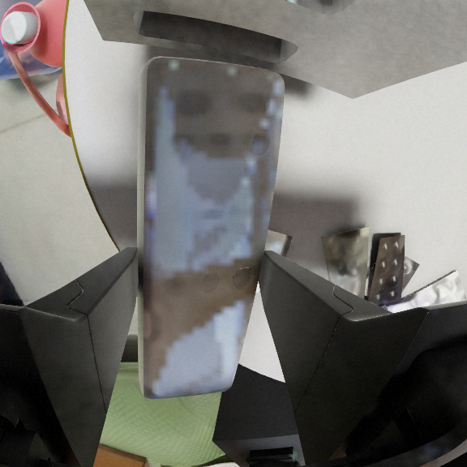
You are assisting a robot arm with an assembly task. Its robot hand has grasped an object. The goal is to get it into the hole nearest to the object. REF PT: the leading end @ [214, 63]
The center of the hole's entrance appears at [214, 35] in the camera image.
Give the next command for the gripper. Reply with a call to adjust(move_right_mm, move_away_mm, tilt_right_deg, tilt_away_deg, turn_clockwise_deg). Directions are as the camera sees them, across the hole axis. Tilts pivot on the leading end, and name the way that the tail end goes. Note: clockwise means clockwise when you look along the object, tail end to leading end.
adjust(-1.2, -10.2, -6, -13, -11)
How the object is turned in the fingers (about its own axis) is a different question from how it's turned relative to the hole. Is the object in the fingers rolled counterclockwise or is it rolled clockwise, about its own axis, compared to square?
Clockwise
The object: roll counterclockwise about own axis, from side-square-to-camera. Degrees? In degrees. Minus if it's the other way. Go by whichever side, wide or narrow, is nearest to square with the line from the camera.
-17.9
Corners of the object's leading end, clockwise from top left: [149, 53], [283, 70], [263, 74], [144, 61]
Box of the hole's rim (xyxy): [130, 8, 302, 65]
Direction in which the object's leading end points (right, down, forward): [0.04, -0.92, -0.39]
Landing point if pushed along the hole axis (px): [216, 51]
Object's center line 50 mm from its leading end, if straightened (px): [186, 224]
